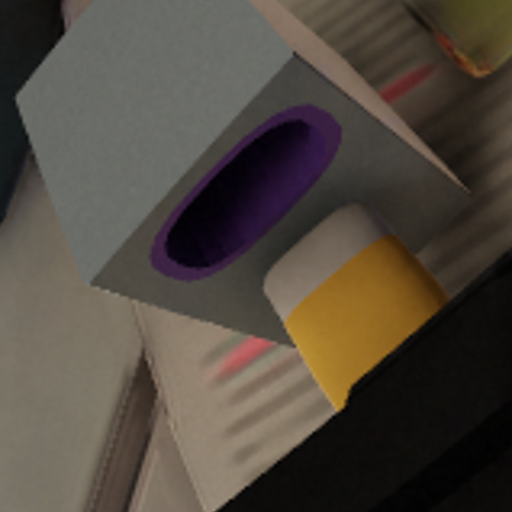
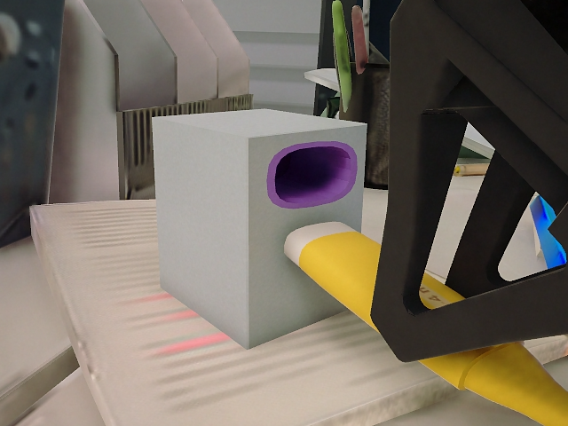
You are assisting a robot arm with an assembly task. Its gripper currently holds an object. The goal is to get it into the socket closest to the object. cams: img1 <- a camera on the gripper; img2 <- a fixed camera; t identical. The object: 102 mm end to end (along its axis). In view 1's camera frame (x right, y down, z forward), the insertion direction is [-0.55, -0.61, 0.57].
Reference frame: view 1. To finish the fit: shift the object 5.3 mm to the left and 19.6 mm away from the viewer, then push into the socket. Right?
Not yet. That move goes the wrong way. Swing the object's rear end 11° toward the viewer, pivoting on its leading end. Move the object 5.3 mm to the left and 19.6 mm toward the viewer. Then slide it straight in.
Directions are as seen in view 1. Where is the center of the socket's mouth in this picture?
[246, 197]
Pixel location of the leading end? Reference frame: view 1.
[314, 242]
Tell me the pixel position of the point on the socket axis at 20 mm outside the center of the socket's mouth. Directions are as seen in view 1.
[303, 283]
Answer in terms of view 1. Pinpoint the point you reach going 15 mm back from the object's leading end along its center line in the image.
[359, 306]
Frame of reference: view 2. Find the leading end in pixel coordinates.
[313, 237]
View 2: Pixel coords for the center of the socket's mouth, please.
[315, 174]
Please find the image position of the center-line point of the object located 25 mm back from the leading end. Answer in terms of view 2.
[366, 275]
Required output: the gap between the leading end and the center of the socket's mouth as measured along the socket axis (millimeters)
1.4
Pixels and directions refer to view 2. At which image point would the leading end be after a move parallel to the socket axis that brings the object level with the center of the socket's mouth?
[310, 236]
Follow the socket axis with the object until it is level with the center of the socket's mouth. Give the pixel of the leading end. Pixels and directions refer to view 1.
[310, 237]
